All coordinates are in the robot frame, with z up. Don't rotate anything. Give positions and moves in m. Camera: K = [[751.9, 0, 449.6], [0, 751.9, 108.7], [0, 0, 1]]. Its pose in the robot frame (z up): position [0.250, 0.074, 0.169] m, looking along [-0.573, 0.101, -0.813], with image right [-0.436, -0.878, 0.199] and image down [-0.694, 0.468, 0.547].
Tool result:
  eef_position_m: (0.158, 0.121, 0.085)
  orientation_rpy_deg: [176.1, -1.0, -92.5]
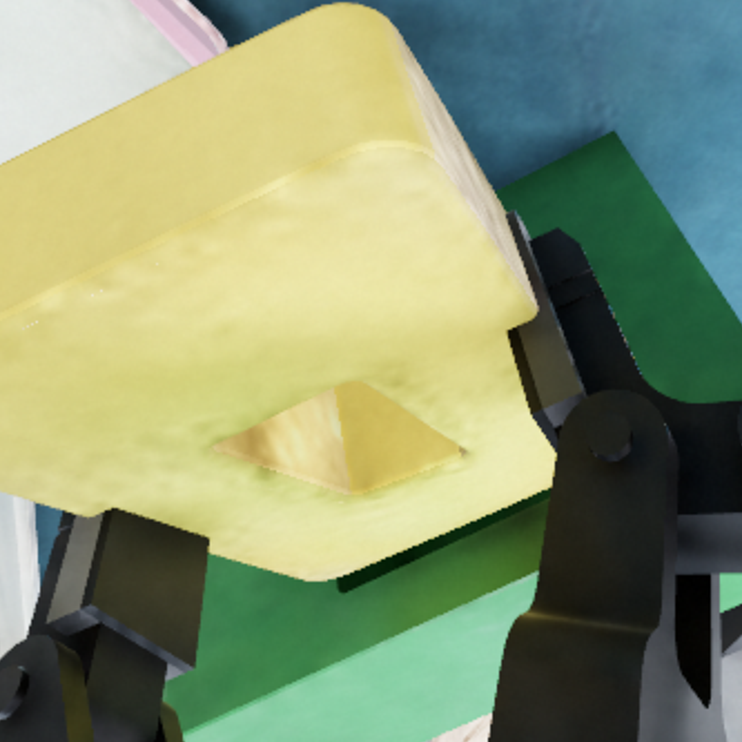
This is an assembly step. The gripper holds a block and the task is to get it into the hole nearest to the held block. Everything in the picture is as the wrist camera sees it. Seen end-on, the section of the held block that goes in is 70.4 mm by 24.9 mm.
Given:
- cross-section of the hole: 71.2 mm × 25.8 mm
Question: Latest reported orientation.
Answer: [176.1, -1.0, -92.5]

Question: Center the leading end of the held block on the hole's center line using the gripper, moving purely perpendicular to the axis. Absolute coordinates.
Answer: (0.158, 0.123, 0.082)

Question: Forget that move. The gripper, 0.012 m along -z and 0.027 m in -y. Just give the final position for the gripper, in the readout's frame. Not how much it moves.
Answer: (0.158, 0.094, 0.073)
